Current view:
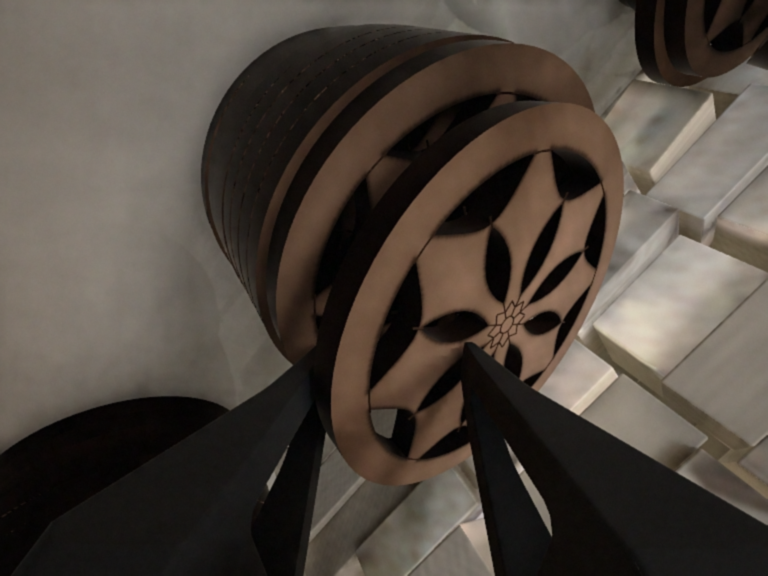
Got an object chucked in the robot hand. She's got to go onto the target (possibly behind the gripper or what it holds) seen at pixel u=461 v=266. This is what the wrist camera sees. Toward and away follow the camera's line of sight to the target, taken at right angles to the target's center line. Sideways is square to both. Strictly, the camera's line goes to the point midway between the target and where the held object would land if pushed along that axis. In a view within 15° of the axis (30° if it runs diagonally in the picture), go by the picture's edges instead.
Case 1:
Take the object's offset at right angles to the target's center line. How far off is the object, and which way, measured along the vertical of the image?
7.0 mm toward the bottom

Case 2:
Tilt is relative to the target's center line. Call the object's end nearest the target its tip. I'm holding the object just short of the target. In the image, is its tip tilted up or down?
Down

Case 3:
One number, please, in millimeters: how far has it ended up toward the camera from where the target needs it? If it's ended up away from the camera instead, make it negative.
-9.4 mm

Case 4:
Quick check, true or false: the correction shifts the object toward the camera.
True

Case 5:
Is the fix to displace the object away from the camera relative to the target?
No
